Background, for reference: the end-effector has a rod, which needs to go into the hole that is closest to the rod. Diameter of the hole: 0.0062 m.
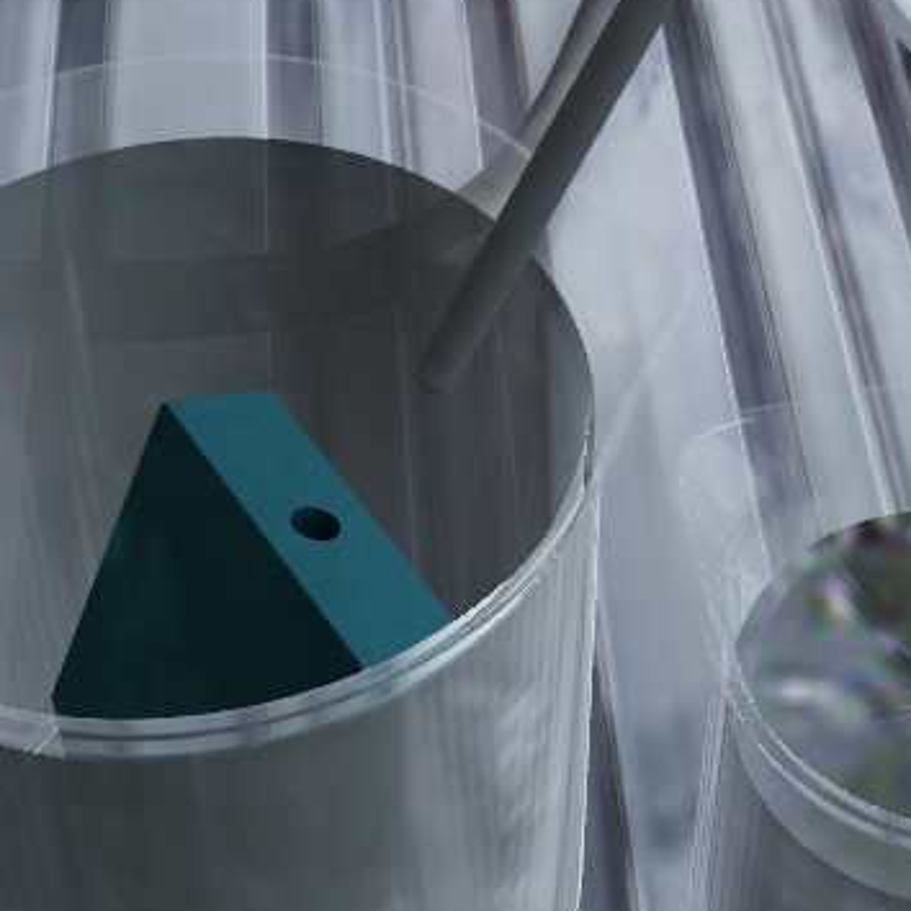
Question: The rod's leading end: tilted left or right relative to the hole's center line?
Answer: left

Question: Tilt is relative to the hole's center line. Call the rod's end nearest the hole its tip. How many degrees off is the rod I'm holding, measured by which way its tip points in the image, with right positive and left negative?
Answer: -6°

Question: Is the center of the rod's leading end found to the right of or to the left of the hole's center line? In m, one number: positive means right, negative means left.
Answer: 0.0061

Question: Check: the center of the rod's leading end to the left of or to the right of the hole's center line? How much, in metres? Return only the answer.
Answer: right, 0.0061 m

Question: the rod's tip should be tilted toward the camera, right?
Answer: yes

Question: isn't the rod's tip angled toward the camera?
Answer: no

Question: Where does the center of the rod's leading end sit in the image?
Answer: [427, 387]

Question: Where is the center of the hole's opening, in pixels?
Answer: [315, 523]

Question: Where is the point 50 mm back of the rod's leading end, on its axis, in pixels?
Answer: [616, 54]

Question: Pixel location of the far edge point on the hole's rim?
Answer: [321, 509]

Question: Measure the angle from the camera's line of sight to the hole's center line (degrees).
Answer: 54°

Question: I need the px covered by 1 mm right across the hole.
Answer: 8.4

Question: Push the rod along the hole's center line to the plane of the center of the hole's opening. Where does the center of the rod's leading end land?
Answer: [364, 537]

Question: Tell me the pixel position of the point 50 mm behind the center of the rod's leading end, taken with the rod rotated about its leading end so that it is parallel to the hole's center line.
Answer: [578, 30]

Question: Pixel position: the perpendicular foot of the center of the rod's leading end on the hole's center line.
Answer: [377, 373]
